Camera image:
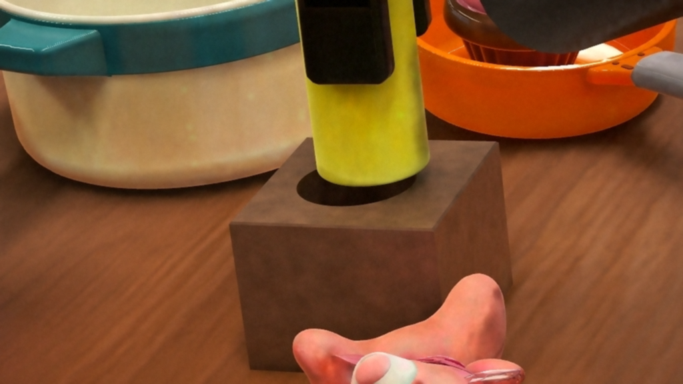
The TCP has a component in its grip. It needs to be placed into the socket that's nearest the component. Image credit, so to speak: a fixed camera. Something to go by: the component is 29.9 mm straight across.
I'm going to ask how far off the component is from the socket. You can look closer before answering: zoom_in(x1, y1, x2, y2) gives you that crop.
zoom_in(250, 10, 500, 260)
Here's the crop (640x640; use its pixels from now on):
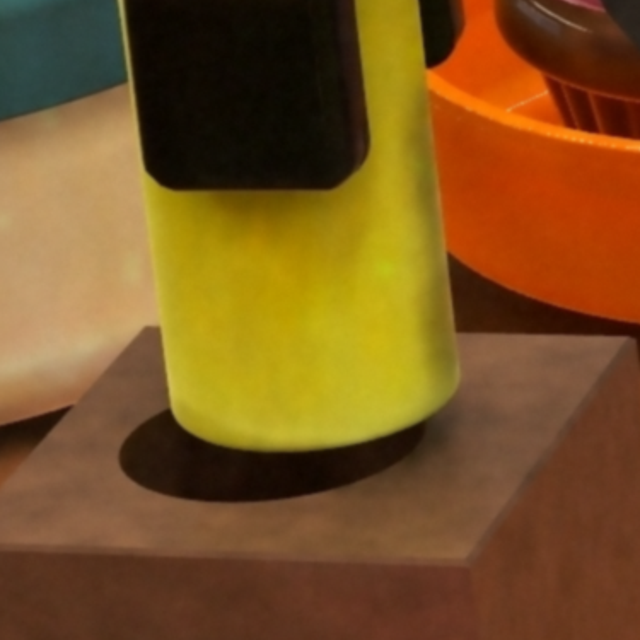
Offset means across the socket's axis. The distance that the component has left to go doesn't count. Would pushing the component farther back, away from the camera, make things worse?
No
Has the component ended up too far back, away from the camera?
No
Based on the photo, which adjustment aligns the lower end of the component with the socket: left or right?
left
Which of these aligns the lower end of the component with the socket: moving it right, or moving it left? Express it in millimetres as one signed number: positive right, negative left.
-5.1
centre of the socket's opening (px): (272, 440)
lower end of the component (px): (316, 396)
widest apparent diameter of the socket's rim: 309 px
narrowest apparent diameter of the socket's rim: 117 px
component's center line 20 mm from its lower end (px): (294, 215)
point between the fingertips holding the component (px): (311, 115)
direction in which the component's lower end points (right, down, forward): [0.12, 0.92, 0.39]
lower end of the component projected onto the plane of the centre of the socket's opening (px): (321, 437)
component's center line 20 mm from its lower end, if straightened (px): (294, 215)
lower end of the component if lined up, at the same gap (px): (267, 399)
